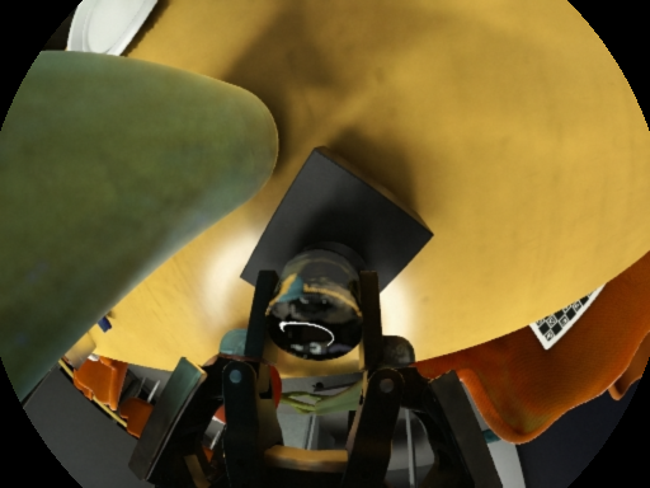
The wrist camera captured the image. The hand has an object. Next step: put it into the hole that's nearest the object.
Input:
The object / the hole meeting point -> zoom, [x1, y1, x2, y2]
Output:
[210, 190, 370, 350]
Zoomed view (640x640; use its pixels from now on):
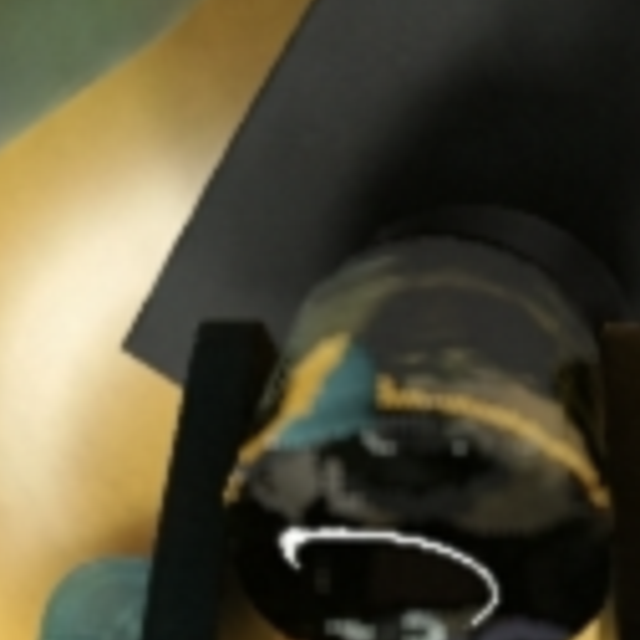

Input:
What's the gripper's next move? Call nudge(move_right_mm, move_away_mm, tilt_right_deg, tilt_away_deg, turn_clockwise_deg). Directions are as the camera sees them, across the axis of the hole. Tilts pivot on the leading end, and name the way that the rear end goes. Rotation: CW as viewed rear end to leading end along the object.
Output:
nudge(3.7, -0.6, -4, 0, 0)

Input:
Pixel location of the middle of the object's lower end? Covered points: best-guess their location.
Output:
(443, 366)

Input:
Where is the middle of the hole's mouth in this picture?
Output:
(479, 346)

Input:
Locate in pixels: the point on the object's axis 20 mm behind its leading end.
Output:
(431, 478)

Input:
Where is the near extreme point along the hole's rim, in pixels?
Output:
(509, 208)

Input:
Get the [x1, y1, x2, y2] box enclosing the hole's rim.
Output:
[327, 205, 634, 465]

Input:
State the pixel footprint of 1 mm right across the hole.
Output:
8.1

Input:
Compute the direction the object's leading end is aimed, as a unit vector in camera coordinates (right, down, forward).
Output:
[0.05, -0.44, 0.90]

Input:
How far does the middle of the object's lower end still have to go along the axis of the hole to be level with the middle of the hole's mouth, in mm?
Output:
5 mm

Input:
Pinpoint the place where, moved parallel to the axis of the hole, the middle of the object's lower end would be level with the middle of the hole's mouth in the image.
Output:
(448, 344)

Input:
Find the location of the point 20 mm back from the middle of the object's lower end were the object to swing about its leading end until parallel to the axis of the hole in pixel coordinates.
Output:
(417, 476)

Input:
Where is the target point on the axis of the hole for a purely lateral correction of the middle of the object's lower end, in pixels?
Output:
(475, 368)

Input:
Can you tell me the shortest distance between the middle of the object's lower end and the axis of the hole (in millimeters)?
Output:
4

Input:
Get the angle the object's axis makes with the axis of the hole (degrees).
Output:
4
